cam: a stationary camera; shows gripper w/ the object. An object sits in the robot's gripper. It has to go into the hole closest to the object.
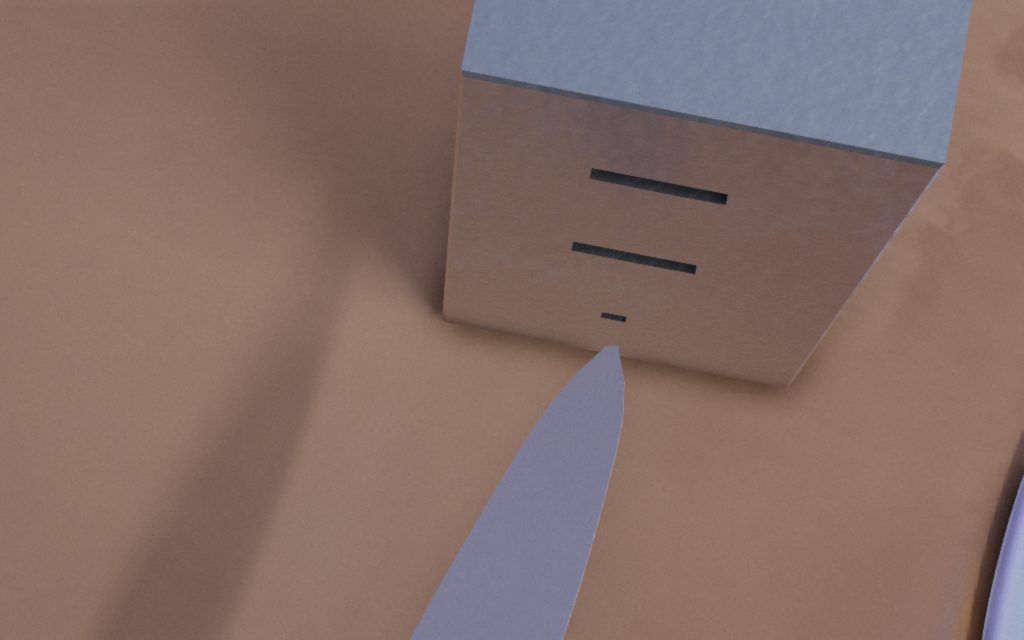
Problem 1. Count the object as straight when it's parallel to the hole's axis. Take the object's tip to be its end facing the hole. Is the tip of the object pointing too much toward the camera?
No
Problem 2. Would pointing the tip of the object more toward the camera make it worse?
No
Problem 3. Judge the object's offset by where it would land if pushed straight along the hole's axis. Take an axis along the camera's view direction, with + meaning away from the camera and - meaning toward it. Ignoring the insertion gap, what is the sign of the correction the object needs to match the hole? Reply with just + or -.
+
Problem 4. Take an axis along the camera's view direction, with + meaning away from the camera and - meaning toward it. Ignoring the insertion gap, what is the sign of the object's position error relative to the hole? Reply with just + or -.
-
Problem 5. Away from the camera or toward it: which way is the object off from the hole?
toward
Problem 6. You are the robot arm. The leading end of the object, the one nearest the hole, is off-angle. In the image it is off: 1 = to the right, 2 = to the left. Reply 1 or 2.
1
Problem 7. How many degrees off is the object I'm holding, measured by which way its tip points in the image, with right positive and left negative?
12°
